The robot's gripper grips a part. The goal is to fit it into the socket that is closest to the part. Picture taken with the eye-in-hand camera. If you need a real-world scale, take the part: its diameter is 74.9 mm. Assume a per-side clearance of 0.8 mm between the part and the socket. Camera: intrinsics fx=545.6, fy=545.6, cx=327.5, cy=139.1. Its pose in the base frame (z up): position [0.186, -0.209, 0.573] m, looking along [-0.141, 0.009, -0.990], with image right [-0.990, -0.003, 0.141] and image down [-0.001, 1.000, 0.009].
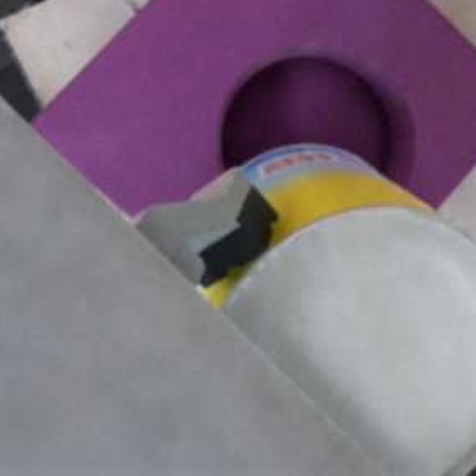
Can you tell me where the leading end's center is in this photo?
(303, 248)
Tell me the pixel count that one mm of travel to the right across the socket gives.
2.6
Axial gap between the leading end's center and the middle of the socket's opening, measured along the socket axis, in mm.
Unclear from nearly end-on: probably 0 to 16 mm. A look from the side would settle it.
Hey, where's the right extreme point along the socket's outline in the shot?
(415, 143)
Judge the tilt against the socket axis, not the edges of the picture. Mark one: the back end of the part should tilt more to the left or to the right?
left
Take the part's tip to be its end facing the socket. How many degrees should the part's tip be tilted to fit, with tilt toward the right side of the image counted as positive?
6.0°
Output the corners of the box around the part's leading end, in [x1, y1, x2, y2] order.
[194, 143, 402, 346]
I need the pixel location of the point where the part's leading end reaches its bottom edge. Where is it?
(300, 346)
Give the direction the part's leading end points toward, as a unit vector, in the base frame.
[0.10, -0.15, -0.98]
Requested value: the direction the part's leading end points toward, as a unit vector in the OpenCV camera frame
[-0.24, -0.16, 0.96]
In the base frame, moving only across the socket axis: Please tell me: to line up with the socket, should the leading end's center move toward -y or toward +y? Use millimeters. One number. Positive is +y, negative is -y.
-36.9
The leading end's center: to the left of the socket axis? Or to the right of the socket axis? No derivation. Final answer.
Left
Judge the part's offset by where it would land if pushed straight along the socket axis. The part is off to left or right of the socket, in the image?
Left
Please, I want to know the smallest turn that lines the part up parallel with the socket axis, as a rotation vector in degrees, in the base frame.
[9, 6, 0]
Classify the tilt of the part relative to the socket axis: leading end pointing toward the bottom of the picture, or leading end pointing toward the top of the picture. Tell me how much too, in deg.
Up, 8.6°
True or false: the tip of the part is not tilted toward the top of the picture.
False
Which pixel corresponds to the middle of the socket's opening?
(317, 143)
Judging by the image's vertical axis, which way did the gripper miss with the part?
Down
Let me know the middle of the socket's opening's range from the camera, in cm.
20.7 cm
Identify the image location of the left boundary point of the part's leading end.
(194, 255)
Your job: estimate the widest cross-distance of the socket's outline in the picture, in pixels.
202 px
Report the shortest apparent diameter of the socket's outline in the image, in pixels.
199 px
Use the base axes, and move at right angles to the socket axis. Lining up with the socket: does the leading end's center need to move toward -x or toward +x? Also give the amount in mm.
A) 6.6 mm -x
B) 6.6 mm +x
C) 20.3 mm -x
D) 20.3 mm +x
A
